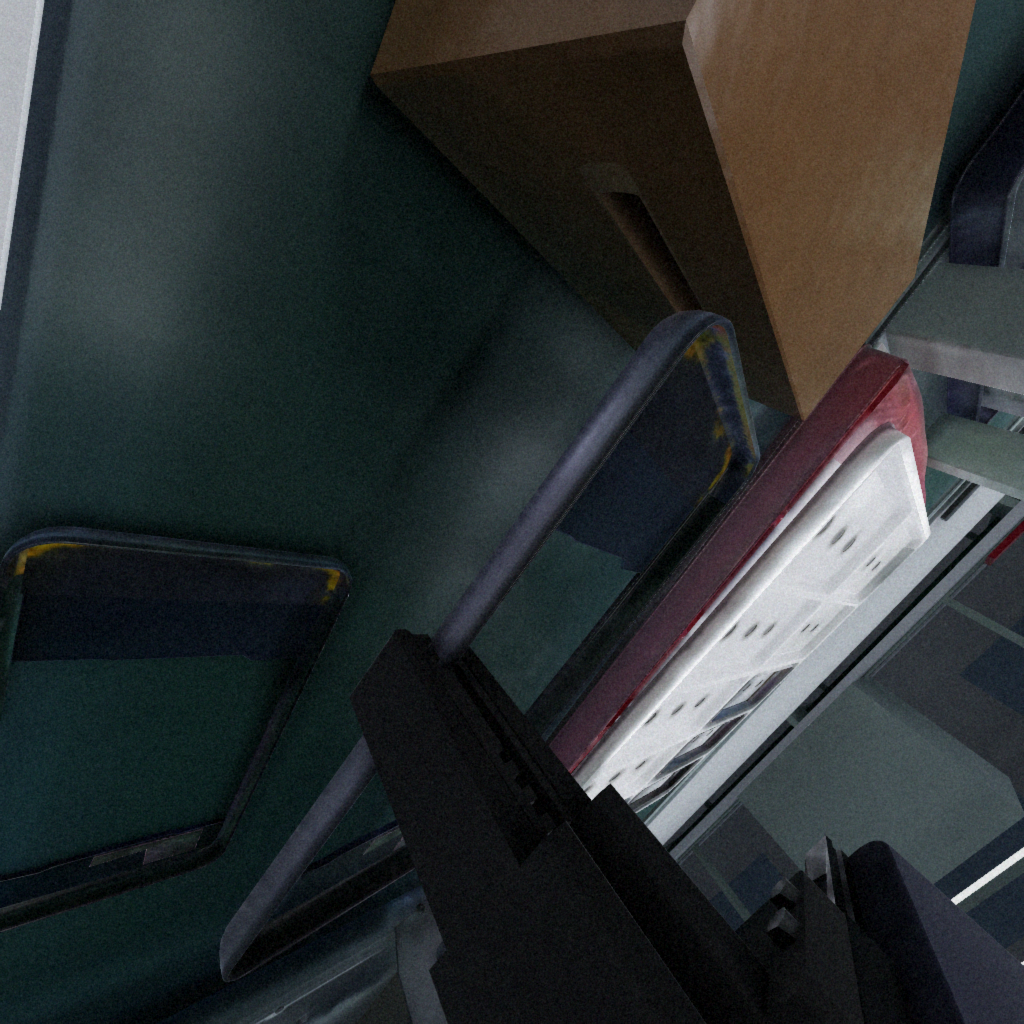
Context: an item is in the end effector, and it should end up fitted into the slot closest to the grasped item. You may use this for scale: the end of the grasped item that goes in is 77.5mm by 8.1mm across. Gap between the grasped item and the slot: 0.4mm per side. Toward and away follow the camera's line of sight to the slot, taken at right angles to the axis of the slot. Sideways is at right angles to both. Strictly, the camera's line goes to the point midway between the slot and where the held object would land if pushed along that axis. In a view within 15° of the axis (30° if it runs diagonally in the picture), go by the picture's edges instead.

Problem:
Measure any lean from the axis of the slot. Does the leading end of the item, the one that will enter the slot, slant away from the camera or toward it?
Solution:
away
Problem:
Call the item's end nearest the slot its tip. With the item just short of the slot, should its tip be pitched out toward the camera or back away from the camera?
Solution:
Out toward the camera
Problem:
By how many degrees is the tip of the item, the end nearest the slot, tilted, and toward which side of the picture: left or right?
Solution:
3° to the right
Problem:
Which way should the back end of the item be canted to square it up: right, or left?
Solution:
It should be canted right.
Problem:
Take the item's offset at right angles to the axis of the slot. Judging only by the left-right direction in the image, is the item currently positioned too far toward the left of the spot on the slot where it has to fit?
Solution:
No
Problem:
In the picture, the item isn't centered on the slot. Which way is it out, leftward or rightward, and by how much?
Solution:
Rightward, 18.2 mm
